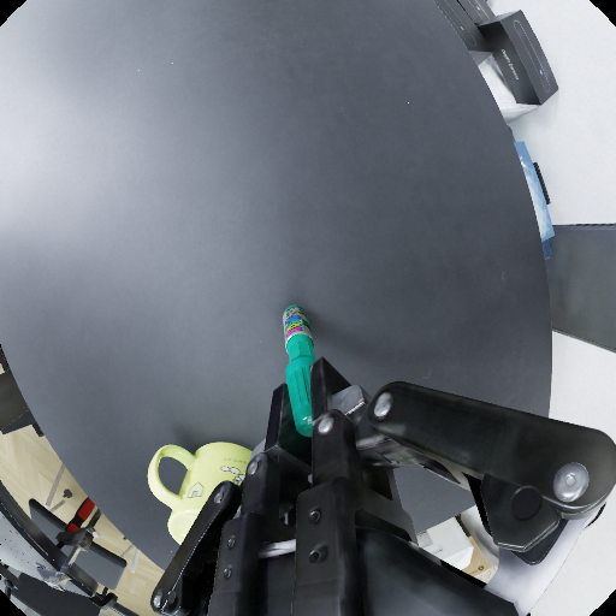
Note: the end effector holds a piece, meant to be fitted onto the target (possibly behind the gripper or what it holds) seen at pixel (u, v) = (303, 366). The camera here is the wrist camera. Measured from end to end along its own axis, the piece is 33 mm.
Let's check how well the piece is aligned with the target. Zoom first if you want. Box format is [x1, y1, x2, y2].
[240, 300, 370, 430]
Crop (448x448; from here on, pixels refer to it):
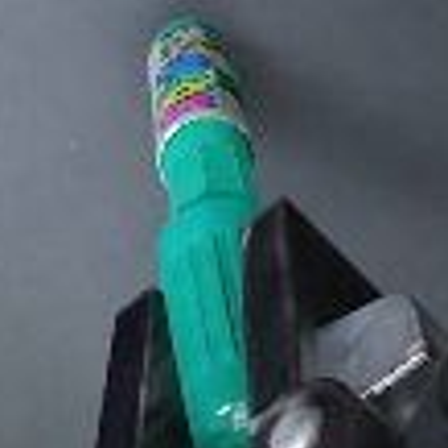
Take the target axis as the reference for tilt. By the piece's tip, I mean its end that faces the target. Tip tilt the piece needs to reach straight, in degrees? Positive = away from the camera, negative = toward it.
+22°
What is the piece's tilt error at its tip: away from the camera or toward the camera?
The tip is off by 22° toward the camera.
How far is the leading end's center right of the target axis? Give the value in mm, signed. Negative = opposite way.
-0.2
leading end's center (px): [220, 244]
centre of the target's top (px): [219, 231]
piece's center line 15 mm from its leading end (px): [236, 329]
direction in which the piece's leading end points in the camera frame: [-0.15, -0.53, 0.84]
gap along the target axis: 3.7 mm
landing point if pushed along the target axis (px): [218, 234]
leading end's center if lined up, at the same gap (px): [221, 242]
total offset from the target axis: 0.4 mm
